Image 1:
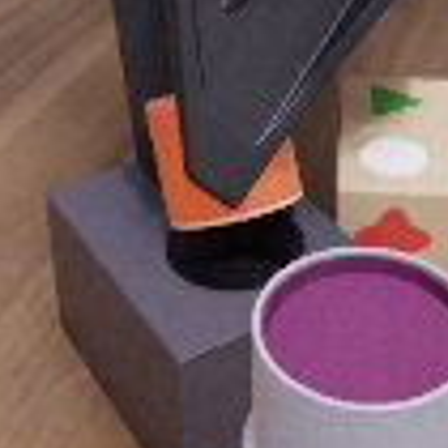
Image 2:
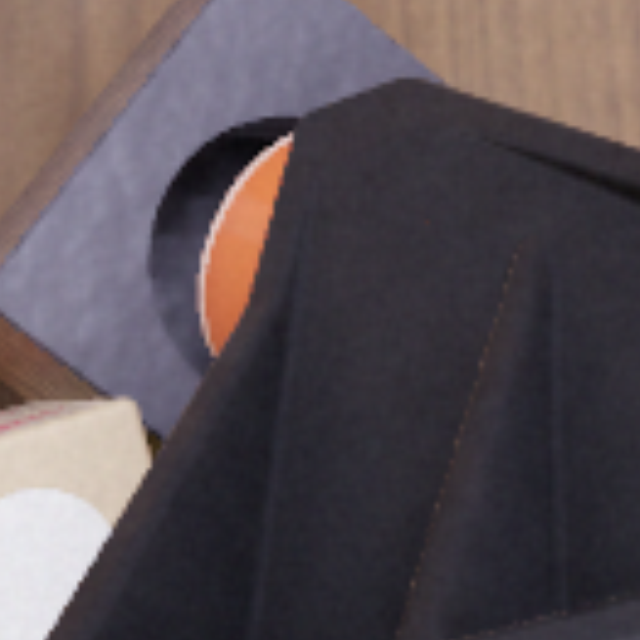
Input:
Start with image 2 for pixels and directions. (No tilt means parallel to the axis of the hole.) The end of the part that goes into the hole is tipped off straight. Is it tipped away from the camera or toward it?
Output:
toward

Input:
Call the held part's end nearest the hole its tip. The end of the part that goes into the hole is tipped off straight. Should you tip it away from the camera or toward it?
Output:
away

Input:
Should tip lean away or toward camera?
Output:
away

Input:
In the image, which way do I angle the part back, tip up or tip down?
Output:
Tip down

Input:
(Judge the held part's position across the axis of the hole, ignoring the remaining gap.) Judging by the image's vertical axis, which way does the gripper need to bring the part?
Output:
Up

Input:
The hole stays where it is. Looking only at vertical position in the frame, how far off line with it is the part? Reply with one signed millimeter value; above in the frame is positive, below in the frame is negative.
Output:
-0.8 mm

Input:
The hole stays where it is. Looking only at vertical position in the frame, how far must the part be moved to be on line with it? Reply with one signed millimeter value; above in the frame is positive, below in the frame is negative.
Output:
+0.8 mm
